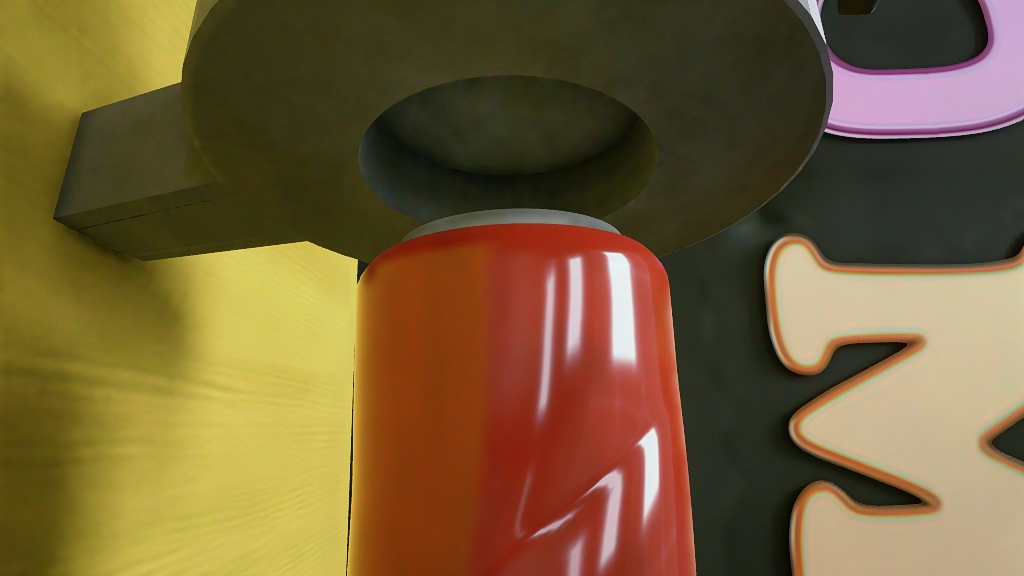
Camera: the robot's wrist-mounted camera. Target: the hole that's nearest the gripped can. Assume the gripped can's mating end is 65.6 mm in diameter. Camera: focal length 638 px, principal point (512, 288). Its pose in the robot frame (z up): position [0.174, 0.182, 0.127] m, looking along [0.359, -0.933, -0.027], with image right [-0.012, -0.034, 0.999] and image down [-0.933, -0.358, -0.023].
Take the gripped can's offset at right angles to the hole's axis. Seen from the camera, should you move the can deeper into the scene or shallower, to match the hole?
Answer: Deeper
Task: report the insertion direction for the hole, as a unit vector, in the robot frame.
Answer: [1.00, 0.00, 0.00]
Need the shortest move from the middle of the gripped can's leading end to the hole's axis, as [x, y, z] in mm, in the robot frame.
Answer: [0.0, -3.4, -0.6]
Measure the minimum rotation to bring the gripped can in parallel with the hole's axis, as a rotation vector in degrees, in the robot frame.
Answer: [0, 0, -6]
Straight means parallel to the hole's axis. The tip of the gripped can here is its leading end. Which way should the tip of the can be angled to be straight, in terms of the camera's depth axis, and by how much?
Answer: Away from the camera, 6°
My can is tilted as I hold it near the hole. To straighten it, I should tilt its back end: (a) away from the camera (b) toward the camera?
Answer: b
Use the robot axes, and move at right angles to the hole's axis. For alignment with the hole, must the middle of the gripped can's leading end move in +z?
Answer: No
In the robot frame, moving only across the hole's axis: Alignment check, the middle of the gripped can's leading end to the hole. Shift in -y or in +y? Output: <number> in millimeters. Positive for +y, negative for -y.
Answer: -3.4
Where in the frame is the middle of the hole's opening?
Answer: (508, 173)
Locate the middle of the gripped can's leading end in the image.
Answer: (511, 246)
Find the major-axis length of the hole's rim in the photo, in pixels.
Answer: 299
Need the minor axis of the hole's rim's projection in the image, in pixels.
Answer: 161
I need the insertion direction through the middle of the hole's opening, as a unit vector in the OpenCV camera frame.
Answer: [-0.01, -0.93, 0.36]
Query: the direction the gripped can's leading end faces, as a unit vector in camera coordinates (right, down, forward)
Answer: [-0.02, -0.97, 0.25]
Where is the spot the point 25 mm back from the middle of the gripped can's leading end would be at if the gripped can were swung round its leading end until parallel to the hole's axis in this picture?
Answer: (513, 357)
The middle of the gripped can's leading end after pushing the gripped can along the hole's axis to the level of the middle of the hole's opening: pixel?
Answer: (510, 165)
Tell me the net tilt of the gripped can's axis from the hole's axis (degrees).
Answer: 6
